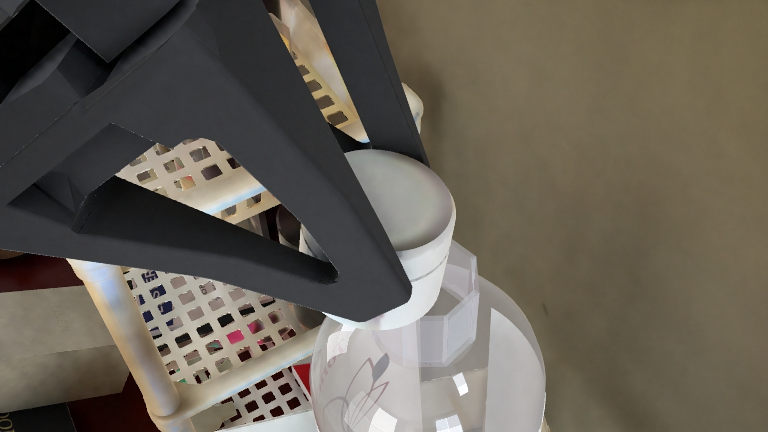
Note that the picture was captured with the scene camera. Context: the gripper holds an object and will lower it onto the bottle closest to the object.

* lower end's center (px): [369, 272]
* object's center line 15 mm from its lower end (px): [379, 226]
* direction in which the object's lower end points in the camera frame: [-0.14, 0.70, 0.70]
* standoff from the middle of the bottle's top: 7 mm
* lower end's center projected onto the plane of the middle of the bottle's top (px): [370, 289]
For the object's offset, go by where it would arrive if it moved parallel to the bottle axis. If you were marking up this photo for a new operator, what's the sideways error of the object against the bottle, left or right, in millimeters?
Left, 12 mm
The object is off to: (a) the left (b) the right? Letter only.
a
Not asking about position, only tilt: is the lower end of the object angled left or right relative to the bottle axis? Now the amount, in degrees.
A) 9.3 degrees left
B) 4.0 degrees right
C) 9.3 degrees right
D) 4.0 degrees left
A
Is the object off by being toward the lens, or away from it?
Toward the lens, 4 mm.
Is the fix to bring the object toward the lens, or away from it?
Away from the lens, 4 mm.
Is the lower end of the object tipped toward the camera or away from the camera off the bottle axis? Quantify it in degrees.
toward, 5.4 degrees
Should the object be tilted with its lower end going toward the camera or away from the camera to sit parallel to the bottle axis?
away
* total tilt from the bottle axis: 10.8 degrees
